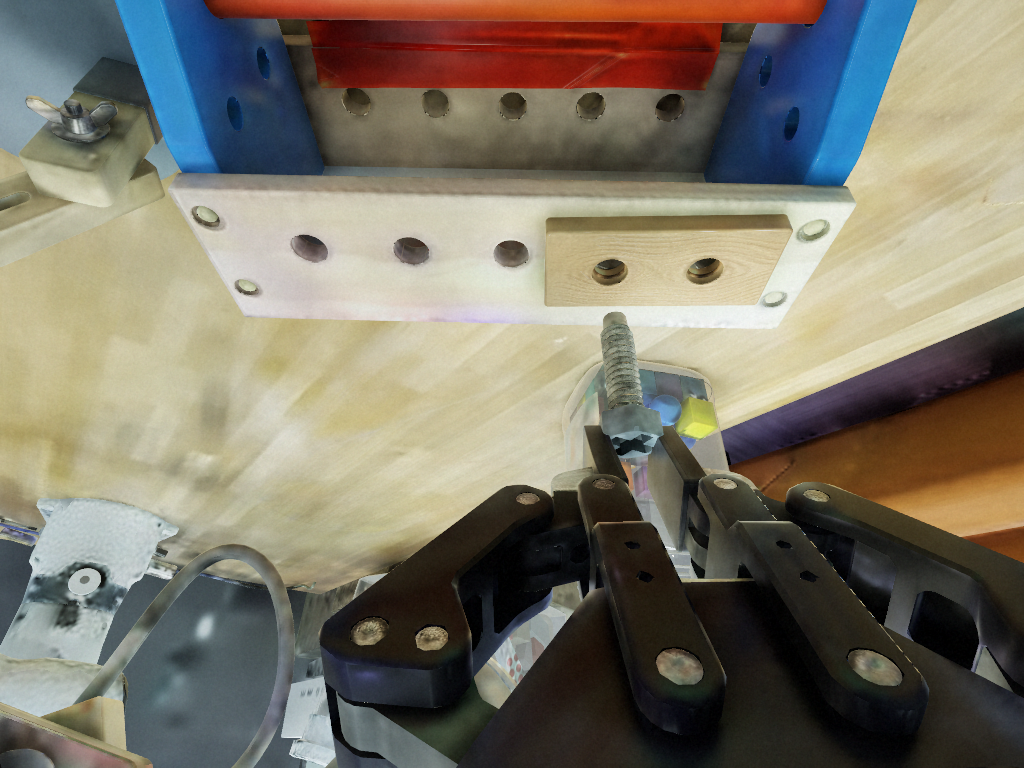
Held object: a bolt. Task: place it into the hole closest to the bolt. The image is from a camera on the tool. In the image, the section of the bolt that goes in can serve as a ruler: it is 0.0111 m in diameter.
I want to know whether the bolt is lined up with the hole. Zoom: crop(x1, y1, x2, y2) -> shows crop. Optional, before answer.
crop(490, 210, 730, 450)
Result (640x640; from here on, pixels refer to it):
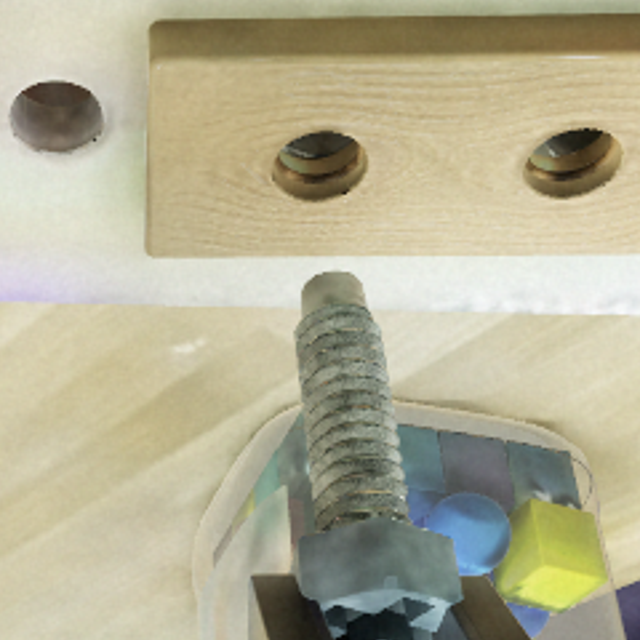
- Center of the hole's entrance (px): (319, 167)
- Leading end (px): (331, 288)
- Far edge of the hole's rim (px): (323, 200)
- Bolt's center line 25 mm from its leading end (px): (351, 442)
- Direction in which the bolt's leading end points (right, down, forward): [0.00, -0.84, 0.55]
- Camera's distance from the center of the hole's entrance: 21.5 cm
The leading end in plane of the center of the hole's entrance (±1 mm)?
No
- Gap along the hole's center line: 25.0 mm
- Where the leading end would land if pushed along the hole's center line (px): (316, 156)
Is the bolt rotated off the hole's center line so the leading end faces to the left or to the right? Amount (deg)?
1 degree left
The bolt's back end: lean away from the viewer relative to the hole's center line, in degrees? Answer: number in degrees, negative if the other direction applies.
1
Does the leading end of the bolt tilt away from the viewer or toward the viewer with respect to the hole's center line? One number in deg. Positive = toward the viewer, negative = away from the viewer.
1
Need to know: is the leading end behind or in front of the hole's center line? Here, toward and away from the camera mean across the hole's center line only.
In front
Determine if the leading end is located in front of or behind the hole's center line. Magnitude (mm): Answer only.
2.3 mm in front
